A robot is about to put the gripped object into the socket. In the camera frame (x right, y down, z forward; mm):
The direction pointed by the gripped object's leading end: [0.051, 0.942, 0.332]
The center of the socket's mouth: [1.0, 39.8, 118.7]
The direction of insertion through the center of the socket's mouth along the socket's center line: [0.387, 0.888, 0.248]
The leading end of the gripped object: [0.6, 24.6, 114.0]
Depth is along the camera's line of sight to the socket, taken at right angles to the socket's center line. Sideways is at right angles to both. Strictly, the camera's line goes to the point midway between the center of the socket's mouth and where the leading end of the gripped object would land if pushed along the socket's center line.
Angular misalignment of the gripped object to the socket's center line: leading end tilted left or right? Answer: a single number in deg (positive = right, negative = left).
-18.4

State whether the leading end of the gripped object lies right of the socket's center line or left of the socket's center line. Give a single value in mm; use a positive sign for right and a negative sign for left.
6

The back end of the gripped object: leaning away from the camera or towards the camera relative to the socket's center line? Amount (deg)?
8.5 deg towards

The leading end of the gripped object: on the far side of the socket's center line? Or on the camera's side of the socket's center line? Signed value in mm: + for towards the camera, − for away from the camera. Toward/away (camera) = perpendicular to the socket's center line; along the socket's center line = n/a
2
